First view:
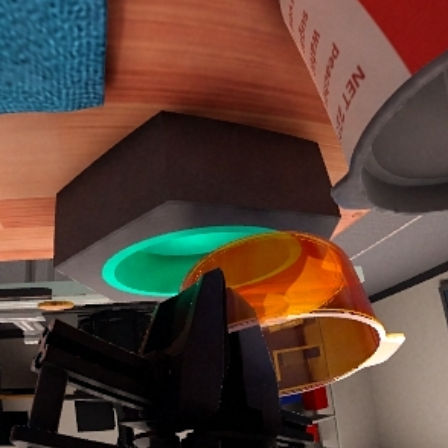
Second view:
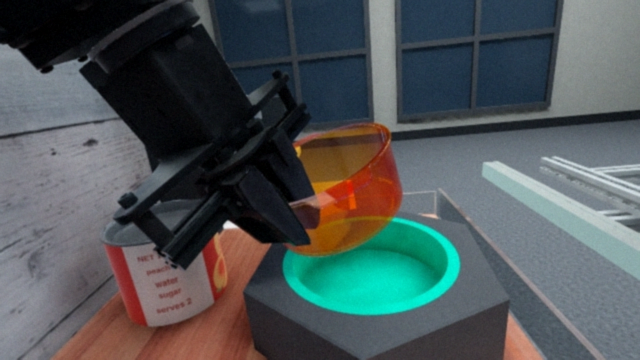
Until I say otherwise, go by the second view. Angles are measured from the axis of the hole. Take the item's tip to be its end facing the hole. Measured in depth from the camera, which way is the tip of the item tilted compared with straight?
Away from the camera
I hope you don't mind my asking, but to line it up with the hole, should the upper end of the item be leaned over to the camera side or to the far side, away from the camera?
Far side
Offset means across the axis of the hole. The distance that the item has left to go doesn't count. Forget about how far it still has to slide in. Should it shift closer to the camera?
Yes
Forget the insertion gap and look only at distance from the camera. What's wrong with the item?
Too far from the camera.
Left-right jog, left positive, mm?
-13.4 mm
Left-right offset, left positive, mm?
13.4 mm
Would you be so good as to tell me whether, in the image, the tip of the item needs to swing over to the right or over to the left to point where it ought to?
It needs to swing 17° over to the left.
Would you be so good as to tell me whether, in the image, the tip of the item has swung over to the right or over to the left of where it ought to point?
It has swung 17° over to the right.
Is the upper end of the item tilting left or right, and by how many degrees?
Left, 17 degrees
